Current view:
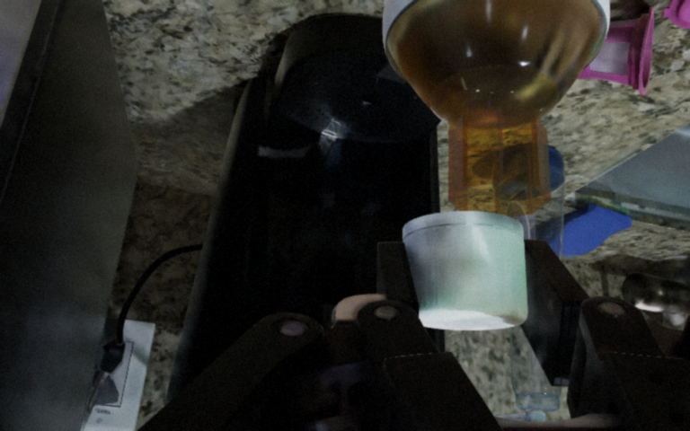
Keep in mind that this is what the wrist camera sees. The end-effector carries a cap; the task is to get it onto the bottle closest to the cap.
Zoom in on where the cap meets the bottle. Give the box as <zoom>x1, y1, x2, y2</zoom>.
<zoom>330, 110, 600, 380</zoom>
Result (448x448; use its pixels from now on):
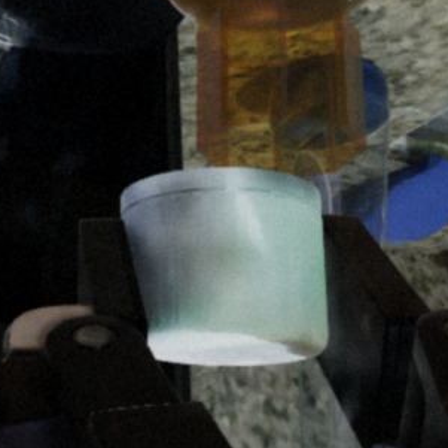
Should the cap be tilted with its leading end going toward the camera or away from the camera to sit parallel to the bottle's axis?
Away
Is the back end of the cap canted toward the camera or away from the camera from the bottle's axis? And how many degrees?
3° away
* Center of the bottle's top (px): (280, 150)
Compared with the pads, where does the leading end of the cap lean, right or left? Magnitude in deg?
3° right
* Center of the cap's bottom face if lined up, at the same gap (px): (281, 197)
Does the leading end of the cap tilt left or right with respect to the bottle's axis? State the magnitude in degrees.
1° left
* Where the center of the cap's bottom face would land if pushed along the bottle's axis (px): (218, 151)
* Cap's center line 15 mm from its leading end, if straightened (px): (218, 288)
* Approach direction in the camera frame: [0.07, -0.93, 0.37]
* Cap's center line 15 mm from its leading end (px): (219, 289)
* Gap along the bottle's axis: 8.2 mm
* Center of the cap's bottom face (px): (218, 198)
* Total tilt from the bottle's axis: 3°
